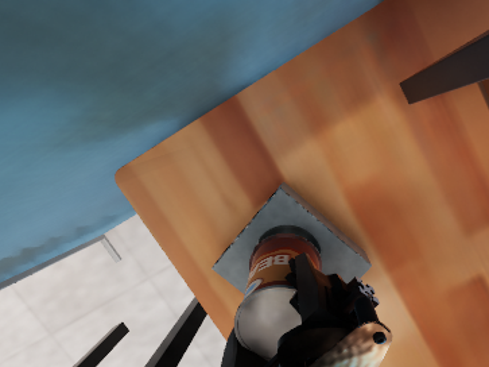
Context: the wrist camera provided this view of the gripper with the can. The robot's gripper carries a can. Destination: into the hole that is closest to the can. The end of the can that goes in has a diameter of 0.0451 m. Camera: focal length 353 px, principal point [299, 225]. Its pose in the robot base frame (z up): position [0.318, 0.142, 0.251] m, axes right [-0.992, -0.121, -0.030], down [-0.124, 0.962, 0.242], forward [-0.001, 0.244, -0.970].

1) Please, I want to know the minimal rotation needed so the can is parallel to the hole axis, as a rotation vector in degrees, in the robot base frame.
[10, 3, 0]

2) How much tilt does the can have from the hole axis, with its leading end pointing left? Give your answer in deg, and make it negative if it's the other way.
3

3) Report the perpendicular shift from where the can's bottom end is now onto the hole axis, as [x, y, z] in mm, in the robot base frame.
[-0.3, -0.3, 0.0]

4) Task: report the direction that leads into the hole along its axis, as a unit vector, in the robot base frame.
[0.00, 0.00, -1.00]

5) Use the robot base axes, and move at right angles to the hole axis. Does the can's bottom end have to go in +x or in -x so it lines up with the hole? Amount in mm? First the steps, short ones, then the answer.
Move right ≈ 0.3 mm, along [-1.00, 0.06, 0.00]
Move away from the camera ≈ -0.3 mm, along [0.06, 1.00, 0.00]
x: 0.3 × -1.0 + -0.3 × 0.06 = -0.3 mm
Answer: -x, 0.3 mm

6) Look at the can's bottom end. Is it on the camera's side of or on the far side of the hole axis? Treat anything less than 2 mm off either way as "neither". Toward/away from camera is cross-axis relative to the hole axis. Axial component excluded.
neither

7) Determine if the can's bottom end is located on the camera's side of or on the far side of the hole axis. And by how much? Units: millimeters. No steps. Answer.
far side, 0.3 mm

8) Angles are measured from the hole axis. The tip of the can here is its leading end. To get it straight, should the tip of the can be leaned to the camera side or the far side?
Lean it 9° to the far side.

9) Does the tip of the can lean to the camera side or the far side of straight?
It leans to the camera side, by 9°.
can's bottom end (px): [285, 265]
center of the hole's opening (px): [287, 258]
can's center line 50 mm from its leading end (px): [282, 317]
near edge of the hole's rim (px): [293, 225]
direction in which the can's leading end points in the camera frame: [0.00, -0.40, 0.91]

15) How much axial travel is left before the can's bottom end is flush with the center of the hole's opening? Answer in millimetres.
Can't tell exactly at this size: about 4 to 28 mm. A closer look would help.
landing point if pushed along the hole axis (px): [287, 258]
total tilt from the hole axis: 10°
